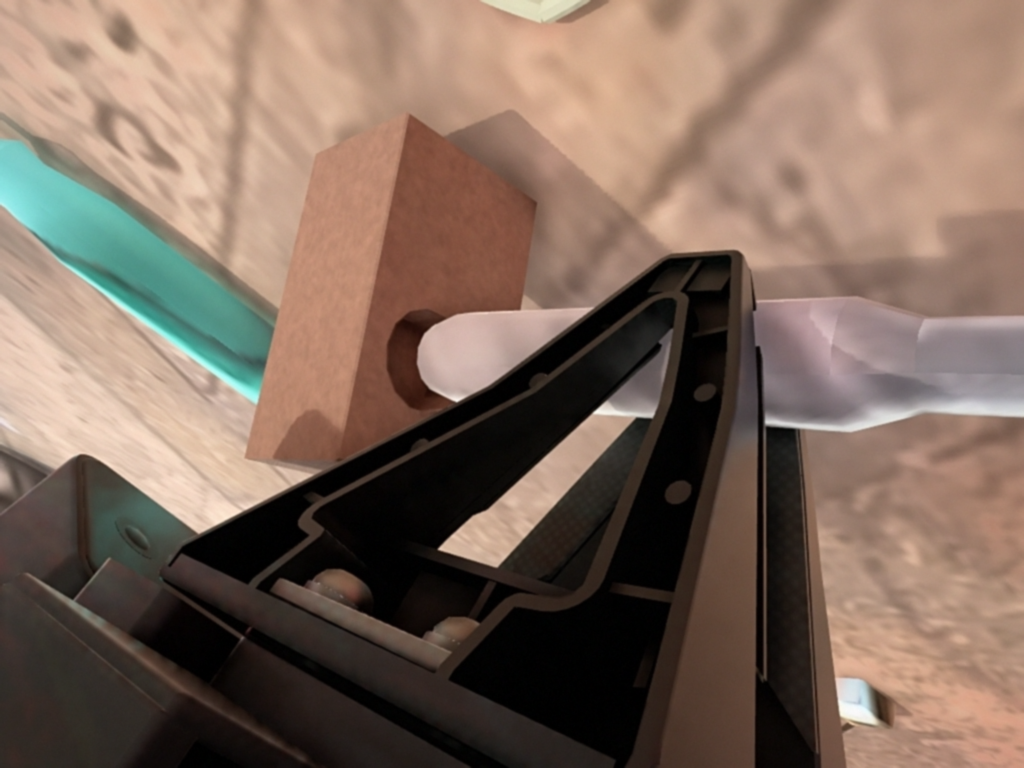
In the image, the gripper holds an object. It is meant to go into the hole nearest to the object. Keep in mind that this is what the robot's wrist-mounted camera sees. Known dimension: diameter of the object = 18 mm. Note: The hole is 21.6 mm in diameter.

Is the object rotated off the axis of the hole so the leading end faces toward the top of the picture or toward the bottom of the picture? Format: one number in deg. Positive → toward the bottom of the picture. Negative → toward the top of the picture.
-5
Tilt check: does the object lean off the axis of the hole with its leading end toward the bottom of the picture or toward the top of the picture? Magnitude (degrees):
5° up
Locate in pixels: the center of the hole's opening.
(427, 360)
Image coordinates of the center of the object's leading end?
(443, 358)
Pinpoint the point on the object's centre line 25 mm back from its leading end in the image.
(539, 359)
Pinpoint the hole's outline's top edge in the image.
(421, 308)
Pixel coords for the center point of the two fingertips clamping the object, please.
(722, 323)
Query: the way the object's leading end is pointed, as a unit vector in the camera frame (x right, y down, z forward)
[-0.75, -0.03, 0.66]
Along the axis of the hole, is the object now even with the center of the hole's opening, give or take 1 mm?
No
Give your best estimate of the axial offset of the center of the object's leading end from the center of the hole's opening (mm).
5.4
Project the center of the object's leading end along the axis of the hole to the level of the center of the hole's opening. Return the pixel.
(425, 360)
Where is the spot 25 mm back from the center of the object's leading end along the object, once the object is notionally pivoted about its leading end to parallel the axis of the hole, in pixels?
(538, 347)
